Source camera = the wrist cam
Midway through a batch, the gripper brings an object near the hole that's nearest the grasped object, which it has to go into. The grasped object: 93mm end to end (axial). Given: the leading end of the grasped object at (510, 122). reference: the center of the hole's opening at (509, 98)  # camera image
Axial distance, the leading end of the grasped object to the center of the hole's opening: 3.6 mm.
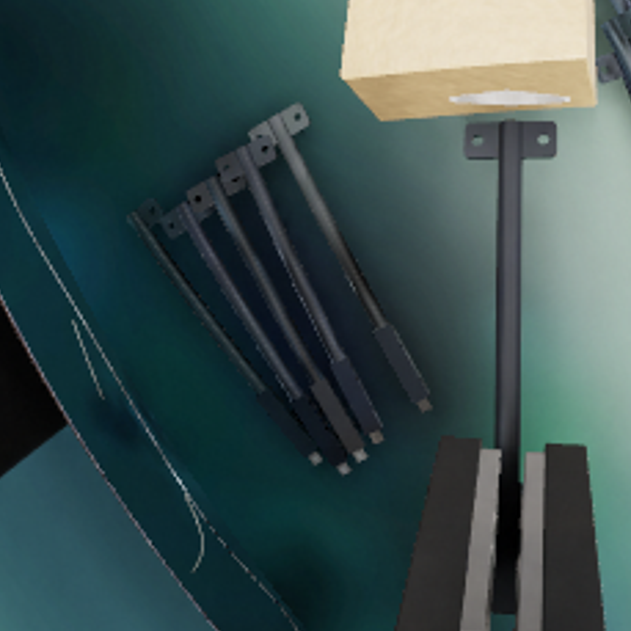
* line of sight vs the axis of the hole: 65°
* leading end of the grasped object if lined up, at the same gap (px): (509, 114)
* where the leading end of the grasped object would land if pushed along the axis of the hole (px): (510, 105)

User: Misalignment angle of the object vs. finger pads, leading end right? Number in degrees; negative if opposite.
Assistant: -3

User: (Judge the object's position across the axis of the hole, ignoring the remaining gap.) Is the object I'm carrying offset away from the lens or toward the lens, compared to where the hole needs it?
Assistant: It's offset away from the lens.

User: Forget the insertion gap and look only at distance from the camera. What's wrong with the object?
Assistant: Too far from the camera.

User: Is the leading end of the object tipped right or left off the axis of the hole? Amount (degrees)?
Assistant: 0°
